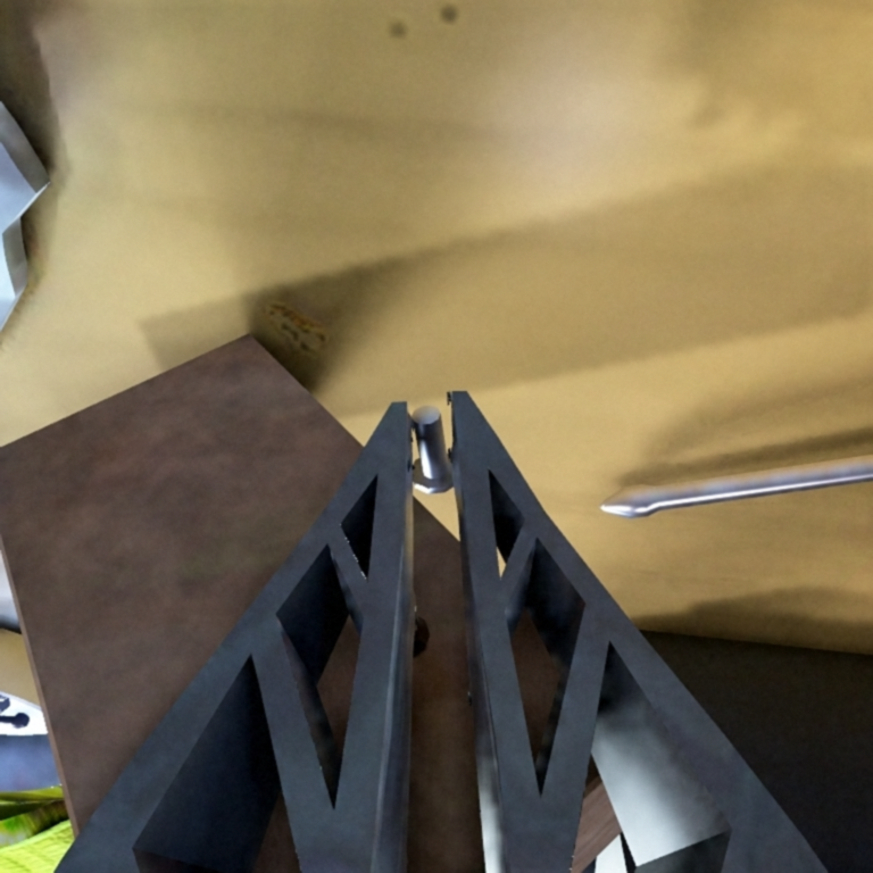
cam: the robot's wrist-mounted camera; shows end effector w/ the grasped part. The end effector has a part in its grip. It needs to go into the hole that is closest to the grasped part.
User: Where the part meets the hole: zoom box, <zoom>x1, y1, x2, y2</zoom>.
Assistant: <zoom>260, 350, 630, 720</zoom>
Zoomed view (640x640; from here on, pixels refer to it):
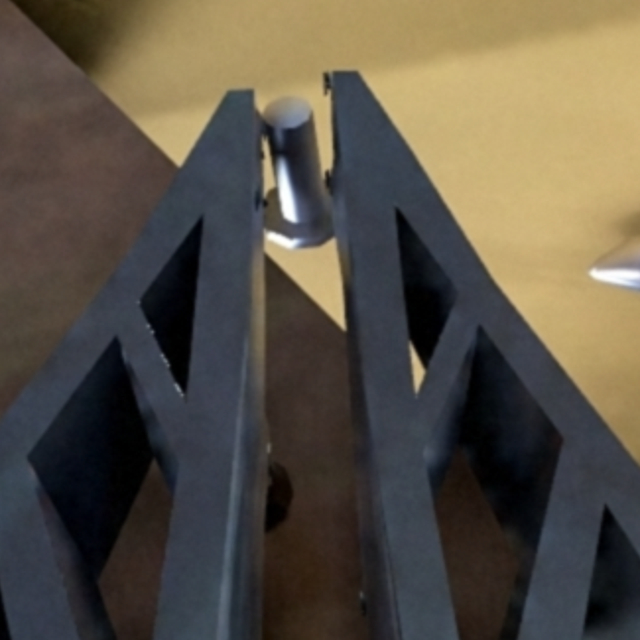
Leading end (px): (307, 226)
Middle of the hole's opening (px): (245, 495)
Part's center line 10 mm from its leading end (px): (286, 103)
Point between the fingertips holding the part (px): (302, 162)
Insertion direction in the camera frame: [0.12, 0.73, 0.67]
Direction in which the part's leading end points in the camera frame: [0.11, 0.72, 0.68]
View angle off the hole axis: 32°
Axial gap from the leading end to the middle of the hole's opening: 15.6 mm
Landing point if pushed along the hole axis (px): (334, 378)

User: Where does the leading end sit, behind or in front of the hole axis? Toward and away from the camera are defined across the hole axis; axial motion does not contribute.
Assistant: Behind

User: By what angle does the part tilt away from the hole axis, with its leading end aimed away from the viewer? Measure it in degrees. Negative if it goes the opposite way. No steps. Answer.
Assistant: 1

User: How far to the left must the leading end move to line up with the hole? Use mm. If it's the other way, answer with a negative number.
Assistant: 7.6

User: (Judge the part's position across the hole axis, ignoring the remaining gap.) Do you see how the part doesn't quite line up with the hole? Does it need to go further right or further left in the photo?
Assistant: It needs to go further left.

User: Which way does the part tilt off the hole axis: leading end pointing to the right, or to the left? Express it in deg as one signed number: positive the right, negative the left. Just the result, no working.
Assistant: 0
